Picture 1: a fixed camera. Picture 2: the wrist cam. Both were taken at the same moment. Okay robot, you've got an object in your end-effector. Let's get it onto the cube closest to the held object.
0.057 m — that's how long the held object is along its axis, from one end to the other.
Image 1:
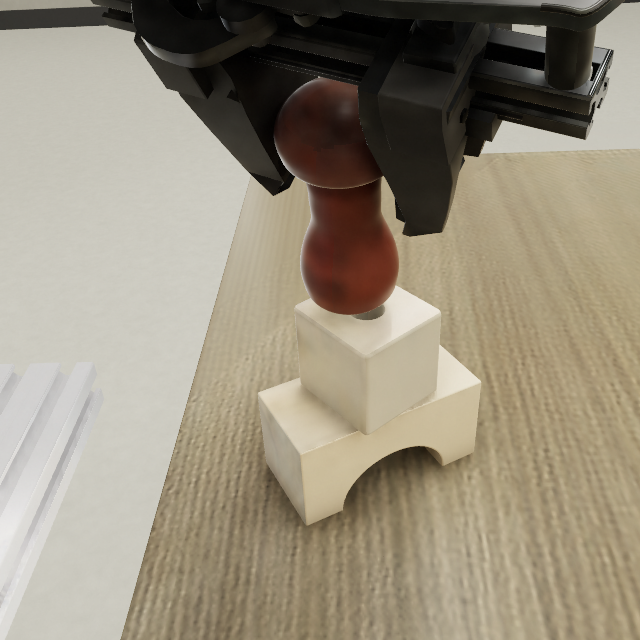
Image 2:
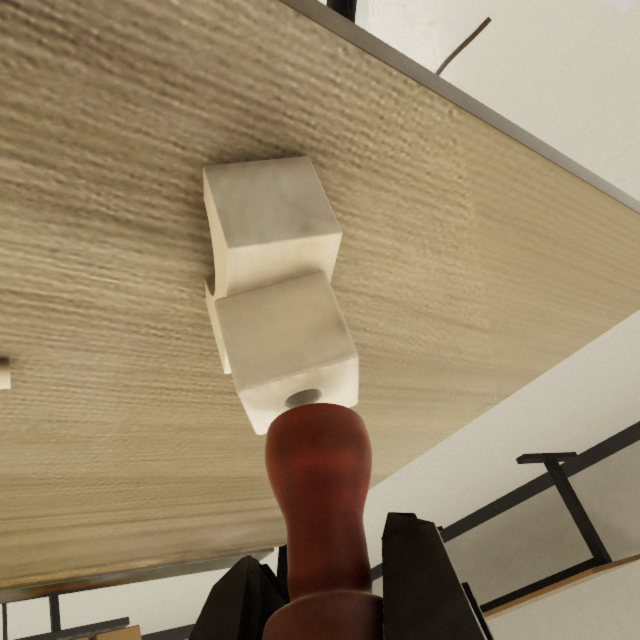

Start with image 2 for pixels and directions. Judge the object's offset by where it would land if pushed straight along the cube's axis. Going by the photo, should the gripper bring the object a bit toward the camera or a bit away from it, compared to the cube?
A bit away from the camera, 5.5 mm.
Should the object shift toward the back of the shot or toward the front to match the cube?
Toward the back
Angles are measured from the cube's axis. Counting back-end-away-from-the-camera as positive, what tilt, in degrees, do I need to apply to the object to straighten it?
13 degrees
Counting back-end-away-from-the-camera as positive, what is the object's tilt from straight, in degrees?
-13 degrees
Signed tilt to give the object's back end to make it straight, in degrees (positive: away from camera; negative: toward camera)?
+13°
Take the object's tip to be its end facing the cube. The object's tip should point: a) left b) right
a
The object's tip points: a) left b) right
b
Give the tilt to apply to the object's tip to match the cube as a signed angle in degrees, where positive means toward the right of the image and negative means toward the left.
-11°
